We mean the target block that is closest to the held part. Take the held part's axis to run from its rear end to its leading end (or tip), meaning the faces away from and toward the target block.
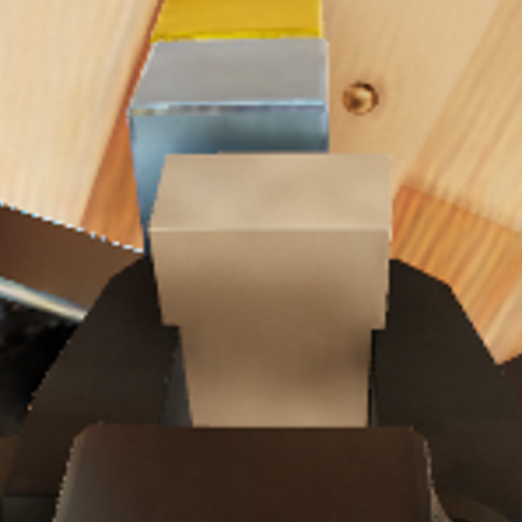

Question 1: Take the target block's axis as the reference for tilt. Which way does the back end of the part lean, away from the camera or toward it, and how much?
Away from the camera, 11 degrees.
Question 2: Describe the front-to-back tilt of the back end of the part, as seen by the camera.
Leaning away from the camera
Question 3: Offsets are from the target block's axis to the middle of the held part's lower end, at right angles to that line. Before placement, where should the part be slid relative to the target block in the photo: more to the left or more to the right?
It should be slid more to the left.
